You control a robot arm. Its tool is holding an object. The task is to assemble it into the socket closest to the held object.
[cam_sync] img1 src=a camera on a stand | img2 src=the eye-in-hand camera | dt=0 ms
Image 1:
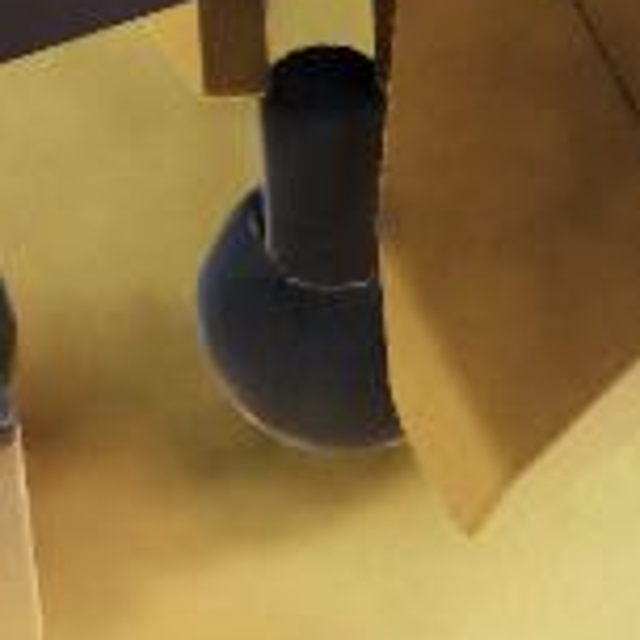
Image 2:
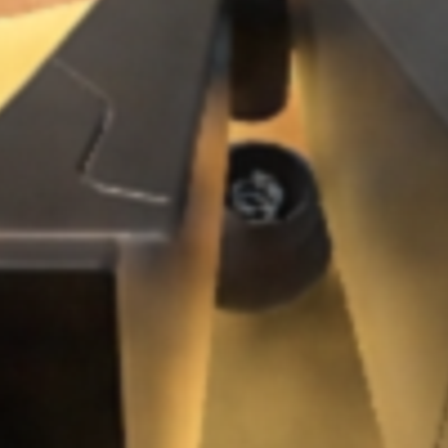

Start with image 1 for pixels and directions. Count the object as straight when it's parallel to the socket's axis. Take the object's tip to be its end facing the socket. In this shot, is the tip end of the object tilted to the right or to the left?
It's tilted to the left.
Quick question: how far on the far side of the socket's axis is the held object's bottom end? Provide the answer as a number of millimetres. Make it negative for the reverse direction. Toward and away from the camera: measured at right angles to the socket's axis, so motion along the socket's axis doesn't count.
-9.0
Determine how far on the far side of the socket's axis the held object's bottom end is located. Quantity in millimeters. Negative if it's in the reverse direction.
-9.0
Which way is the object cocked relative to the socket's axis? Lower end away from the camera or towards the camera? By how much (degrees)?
away, 3°
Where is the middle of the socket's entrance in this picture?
(326,206)
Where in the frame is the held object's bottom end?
(333,253)
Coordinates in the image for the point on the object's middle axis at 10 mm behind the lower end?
(325,115)
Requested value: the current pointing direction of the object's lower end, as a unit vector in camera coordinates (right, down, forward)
[0.05, 0.78, 0.63]
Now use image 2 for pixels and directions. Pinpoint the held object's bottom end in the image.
(250,98)
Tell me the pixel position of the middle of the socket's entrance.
(260,183)
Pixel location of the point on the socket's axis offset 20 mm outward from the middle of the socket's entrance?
(289,36)
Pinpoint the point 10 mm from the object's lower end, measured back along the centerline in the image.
(253,24)
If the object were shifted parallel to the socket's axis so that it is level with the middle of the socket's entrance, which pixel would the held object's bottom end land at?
(247,114)
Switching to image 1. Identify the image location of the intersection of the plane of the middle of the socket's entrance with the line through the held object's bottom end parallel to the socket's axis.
(338,287)
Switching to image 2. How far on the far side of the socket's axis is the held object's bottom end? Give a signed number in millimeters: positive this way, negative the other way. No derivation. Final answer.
8.6
